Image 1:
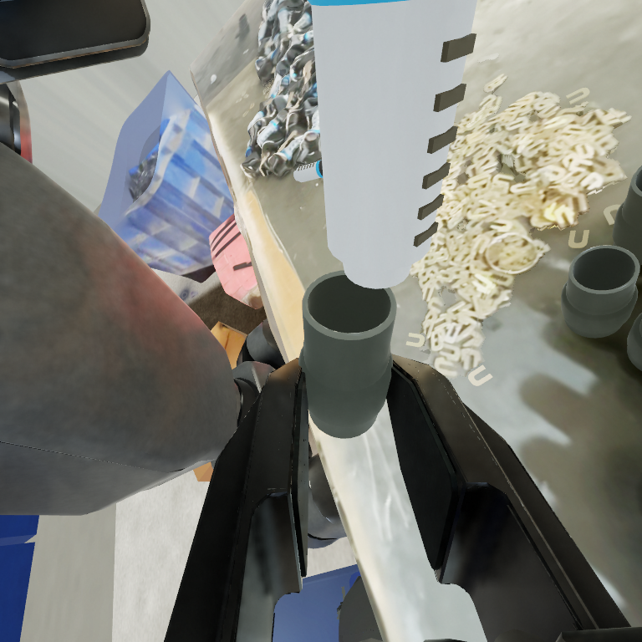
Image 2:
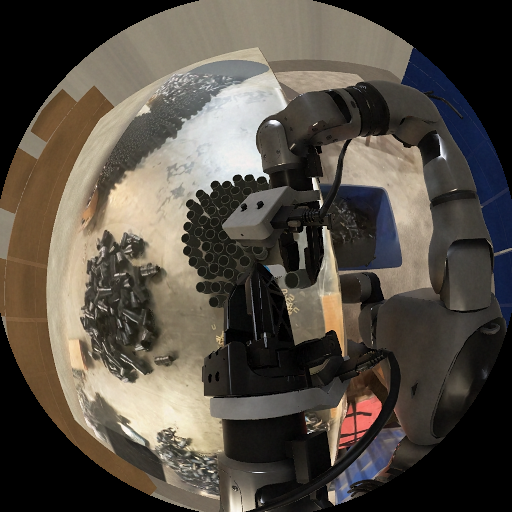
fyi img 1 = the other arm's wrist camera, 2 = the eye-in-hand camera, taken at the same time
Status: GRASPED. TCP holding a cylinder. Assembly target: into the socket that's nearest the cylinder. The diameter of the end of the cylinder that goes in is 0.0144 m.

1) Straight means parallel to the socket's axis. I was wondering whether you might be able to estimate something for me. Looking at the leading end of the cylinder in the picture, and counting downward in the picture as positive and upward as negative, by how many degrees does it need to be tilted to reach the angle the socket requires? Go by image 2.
+2°
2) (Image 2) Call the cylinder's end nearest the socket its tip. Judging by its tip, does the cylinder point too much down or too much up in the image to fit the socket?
up
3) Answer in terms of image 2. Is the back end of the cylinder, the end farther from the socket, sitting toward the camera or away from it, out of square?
Toward the camera
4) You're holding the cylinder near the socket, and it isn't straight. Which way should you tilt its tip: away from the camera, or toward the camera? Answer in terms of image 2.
toward
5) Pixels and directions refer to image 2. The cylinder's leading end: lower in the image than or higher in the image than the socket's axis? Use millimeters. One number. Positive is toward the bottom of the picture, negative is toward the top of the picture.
-12.3
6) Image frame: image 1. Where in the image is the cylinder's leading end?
[376, 267]
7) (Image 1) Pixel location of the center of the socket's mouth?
[349, 300]
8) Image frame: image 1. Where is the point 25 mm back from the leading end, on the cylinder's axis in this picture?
[388, 65]
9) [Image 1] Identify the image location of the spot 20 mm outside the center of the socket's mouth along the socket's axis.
[352, 218]
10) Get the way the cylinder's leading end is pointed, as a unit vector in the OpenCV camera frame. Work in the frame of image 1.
[0.07, 0.69, 0.72]
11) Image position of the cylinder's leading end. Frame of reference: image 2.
[281, 270]
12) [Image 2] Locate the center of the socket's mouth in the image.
[291, 280]
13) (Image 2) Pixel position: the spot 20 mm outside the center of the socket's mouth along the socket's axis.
[281, 282]
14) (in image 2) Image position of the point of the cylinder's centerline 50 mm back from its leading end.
[250, 275]
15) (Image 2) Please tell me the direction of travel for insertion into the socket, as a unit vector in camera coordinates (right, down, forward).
[0.69, 0.02, 0.73]
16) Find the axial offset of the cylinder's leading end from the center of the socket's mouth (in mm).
18.7 mm
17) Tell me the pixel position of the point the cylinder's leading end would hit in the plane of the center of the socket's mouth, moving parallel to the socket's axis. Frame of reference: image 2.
[290, 269]
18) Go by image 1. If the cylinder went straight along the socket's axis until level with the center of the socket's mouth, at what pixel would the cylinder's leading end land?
[367, 342]
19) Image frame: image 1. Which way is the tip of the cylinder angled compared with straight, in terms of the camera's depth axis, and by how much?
Toward the camera, 2°
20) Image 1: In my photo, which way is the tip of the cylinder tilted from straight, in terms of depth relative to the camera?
Toward the camera
